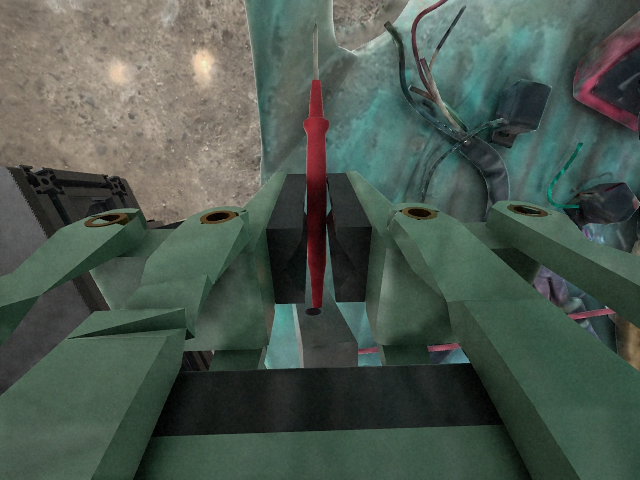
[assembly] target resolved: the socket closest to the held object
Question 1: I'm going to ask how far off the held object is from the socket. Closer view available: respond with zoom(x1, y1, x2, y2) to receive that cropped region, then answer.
zoom(250, 230, 390, 370)
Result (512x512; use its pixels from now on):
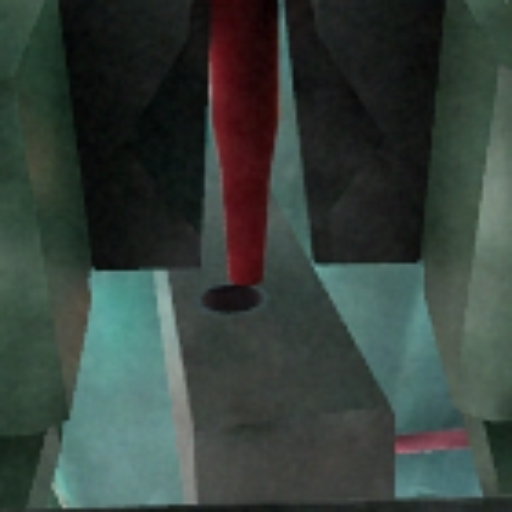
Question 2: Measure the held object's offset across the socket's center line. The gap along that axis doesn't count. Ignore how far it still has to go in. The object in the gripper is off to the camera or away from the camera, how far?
To the camera, 5.4 mm.
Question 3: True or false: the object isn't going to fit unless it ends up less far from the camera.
False
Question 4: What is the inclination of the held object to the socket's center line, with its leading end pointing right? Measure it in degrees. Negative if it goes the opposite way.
-2
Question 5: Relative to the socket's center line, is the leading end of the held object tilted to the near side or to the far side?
Near side
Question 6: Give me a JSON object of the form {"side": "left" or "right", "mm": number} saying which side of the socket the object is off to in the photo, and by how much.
{"side": "right", "mm": 1.7}
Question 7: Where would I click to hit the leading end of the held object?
[246, 279]
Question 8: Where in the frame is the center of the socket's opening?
[231, 298]
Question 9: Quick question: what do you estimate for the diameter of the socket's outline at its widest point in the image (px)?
63
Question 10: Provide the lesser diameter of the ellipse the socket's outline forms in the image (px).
28
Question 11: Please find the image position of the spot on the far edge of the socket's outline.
[231, 284]
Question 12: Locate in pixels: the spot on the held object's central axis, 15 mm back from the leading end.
[245, 144]
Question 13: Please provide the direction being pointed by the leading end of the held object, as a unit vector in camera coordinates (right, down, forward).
[0.01, 1.00, 0.04]
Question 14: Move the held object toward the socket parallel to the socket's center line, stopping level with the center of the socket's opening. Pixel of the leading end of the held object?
[247, 319]
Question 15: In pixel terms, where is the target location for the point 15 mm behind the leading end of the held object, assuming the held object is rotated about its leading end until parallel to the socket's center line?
[241, 148]
